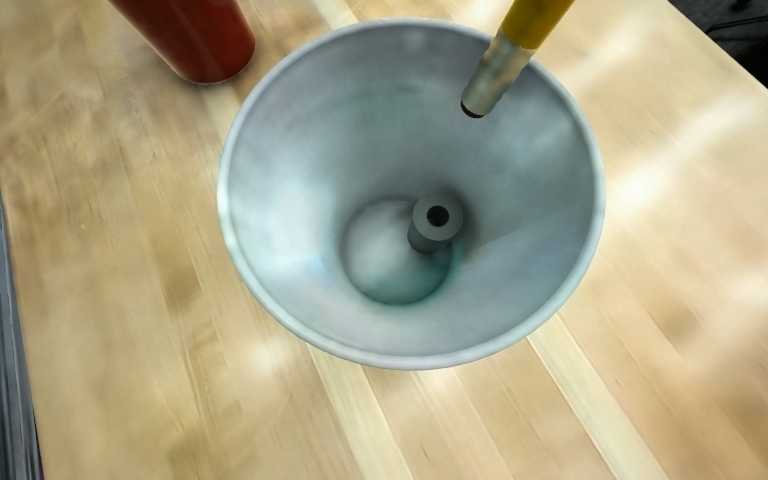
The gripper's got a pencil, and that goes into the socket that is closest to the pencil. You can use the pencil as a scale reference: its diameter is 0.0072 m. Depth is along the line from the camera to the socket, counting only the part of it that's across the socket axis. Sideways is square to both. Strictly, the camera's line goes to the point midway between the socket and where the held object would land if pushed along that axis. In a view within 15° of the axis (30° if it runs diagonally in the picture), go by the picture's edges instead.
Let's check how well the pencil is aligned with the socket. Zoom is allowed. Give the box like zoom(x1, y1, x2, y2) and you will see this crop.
zoom(310, 0, 640, 330)
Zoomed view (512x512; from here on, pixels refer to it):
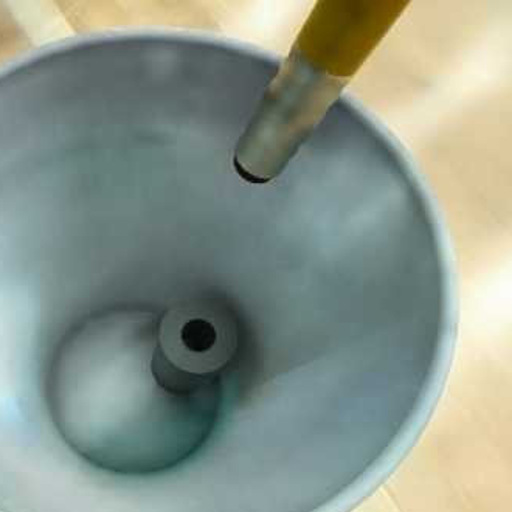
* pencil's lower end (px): (251, 168)
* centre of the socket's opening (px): (198, 335)
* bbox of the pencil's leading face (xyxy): [231, 151, 272, 187]
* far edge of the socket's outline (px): (205, 320)
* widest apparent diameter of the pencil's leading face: 44 px
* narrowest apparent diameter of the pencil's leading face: 32 px
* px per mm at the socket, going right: 2.9
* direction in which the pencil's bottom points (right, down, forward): [-0.18, 0.29, 0.94]
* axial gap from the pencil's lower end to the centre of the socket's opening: 81.8 mm
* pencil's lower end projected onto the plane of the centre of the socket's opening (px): (176, 345)

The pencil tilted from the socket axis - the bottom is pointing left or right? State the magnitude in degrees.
9° left

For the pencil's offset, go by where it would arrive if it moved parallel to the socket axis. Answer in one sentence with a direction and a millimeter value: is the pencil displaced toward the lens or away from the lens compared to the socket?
It is displaced 7.0 mm toward the lens.

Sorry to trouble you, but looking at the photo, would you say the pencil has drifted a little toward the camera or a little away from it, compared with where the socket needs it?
toward

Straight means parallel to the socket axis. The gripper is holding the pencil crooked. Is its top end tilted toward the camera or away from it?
away

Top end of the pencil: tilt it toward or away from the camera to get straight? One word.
toward
